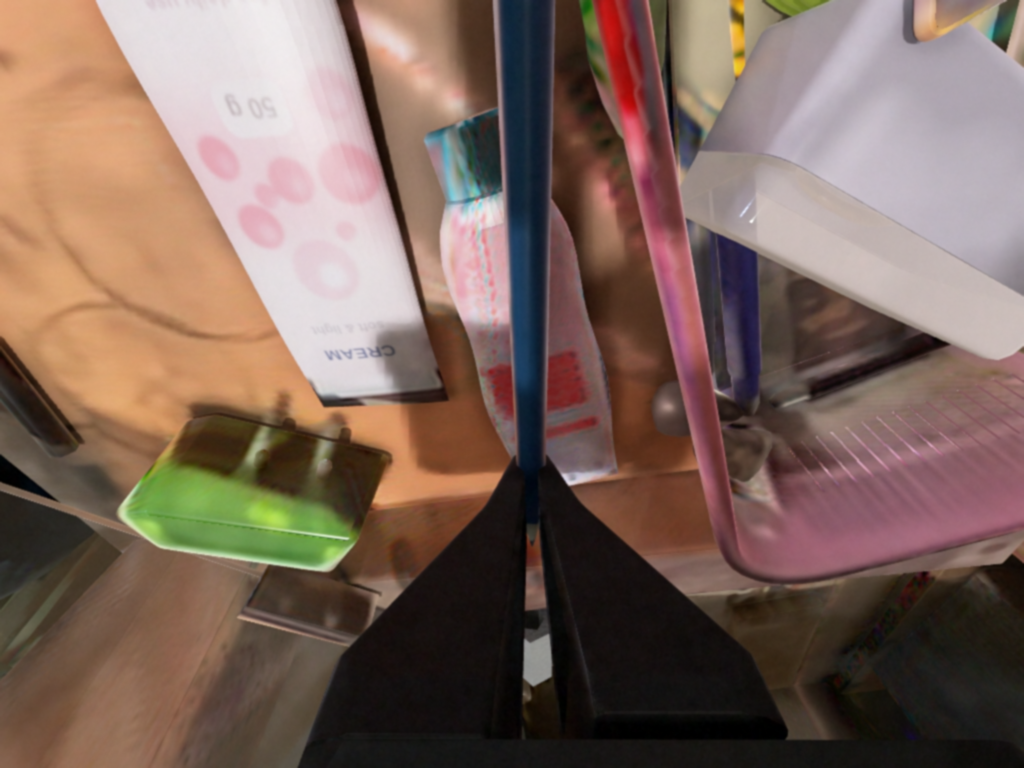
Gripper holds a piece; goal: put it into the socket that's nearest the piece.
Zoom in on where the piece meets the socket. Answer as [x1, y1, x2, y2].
[410, 490, 620, 700]
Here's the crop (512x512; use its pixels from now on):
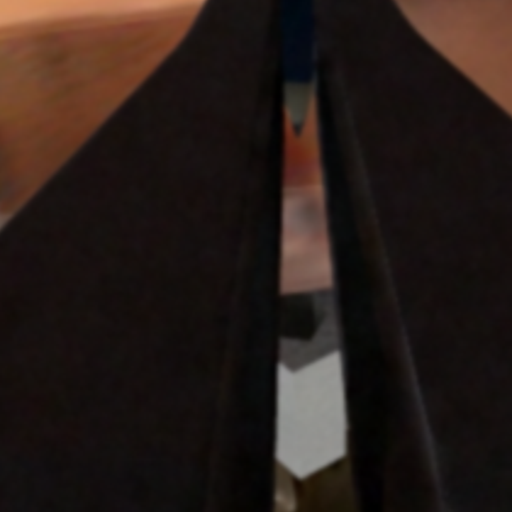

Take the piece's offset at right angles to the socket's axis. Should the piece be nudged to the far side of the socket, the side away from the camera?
Yes

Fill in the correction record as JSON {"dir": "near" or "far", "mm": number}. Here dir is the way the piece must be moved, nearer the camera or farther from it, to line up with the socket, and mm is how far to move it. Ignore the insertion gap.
{"dir": "far", "mm": 1.6}

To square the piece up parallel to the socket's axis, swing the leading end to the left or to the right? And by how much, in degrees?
Right, 1°

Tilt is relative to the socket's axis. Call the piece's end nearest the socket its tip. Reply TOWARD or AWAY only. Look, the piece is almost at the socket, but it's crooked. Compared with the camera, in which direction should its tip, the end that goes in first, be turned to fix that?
TOWARD

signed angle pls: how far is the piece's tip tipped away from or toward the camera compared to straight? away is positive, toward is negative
+5°
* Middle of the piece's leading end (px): (298,135)
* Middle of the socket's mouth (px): (297,313)
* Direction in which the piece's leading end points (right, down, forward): [0.04, 0.79, 0.61]
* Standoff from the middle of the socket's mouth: 54.3 mm
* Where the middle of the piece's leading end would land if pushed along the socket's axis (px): (307,322)
